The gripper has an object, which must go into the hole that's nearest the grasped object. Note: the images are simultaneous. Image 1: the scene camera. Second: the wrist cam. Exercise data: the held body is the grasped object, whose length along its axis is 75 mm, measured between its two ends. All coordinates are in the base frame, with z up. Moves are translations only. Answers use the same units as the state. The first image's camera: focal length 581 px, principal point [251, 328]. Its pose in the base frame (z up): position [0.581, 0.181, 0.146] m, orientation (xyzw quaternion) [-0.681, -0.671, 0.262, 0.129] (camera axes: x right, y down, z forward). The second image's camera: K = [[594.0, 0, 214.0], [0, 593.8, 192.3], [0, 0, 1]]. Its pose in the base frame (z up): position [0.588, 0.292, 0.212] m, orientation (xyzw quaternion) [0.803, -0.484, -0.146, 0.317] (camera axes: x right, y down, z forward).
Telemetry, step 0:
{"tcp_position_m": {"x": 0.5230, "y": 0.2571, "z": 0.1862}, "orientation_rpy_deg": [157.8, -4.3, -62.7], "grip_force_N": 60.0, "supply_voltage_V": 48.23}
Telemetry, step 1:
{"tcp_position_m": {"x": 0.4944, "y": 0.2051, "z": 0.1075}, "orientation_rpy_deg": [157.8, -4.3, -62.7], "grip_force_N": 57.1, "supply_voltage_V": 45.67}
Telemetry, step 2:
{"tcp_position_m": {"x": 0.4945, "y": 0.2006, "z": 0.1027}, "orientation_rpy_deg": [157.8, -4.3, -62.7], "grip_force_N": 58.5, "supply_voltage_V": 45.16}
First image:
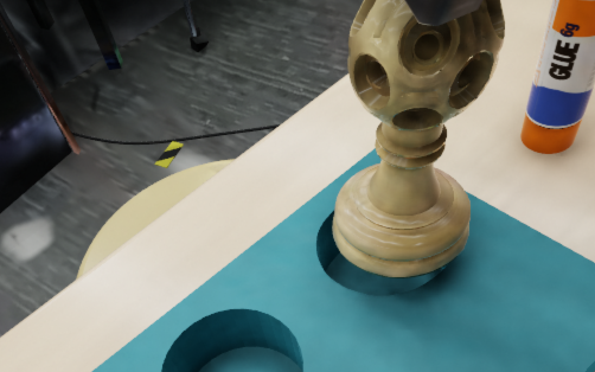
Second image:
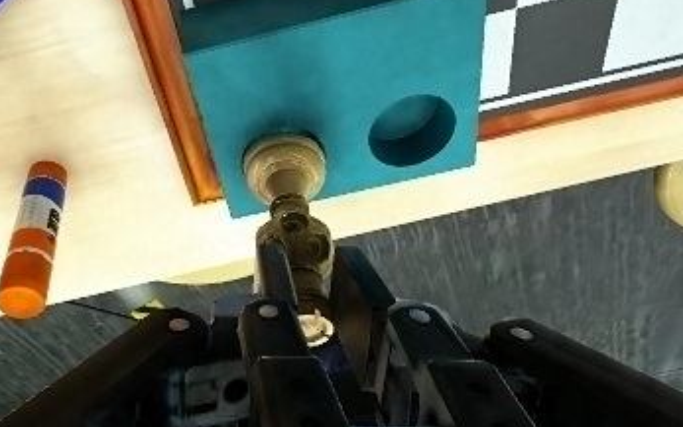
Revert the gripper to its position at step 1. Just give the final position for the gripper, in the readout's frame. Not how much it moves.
{"x": 0.4944, "y": 0.2051, "z": 0.1075}

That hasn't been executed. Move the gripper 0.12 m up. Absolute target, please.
{"x": 0.4945, "y": 0.2006, "z": 0.2227}
